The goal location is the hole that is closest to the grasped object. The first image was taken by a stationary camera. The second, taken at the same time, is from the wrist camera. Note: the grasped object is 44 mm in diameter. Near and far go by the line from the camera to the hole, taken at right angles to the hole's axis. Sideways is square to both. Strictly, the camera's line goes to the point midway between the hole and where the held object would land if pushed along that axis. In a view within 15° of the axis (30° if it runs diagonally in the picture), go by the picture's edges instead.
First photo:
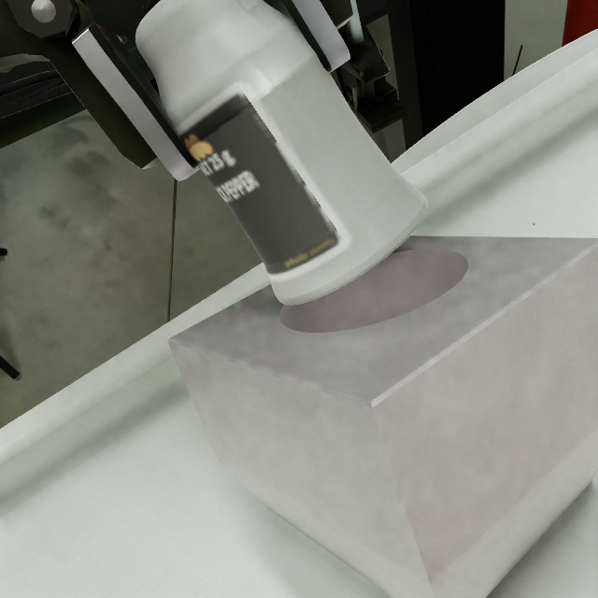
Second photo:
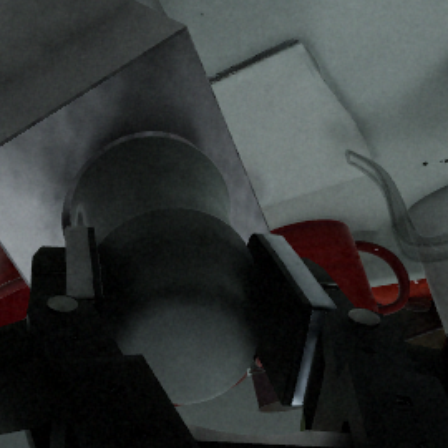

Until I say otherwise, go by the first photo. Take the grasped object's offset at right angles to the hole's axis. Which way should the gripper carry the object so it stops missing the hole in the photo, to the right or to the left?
It should carry it to the right.
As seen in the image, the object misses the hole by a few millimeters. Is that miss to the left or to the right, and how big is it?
To the left, 1.8 mm
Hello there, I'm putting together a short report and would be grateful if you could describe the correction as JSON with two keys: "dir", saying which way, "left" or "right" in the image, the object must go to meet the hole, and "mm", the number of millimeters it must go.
{"dir": "right", "mm": 1.8}
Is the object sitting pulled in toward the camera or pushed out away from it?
Pushed out away from the camera, 3.7 mm.
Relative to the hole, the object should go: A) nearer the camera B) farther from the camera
A
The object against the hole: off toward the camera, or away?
away
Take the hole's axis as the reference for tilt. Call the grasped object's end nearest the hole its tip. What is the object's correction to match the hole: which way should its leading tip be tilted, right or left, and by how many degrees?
Left, 16.2 degrees
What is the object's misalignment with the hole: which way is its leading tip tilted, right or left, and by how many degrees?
Right, 16.2 degrees
